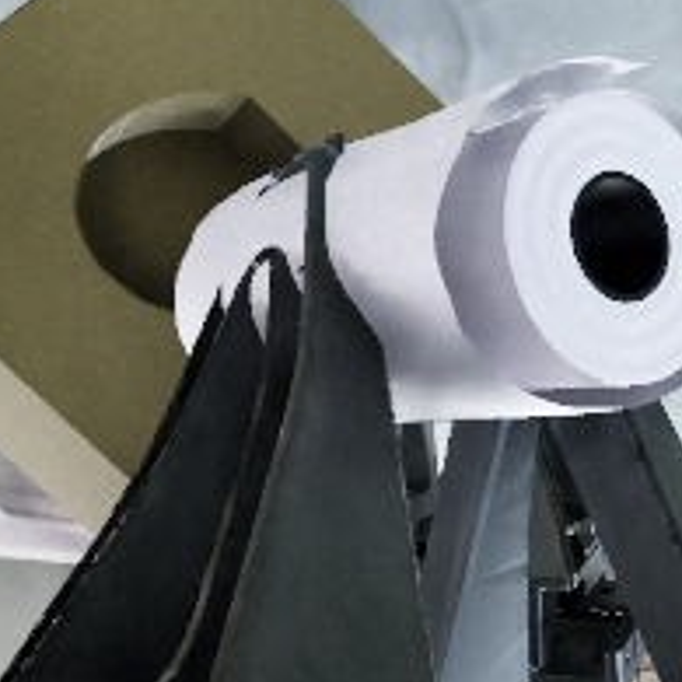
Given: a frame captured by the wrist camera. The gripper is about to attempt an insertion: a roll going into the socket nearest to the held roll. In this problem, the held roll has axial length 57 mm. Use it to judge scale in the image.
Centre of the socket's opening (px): (210, 205)
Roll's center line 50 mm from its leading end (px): (557, 244)
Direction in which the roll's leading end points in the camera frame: [-0.50, 0.17, 0.85]
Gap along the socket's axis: 19.7 mm
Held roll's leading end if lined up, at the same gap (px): (259, 157)
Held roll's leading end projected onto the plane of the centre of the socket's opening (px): (254, 332)

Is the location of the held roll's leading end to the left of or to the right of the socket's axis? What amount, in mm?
Right, 7.8 mm

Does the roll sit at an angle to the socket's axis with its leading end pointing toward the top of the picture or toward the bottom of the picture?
Up

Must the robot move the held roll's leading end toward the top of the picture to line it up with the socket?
Yes
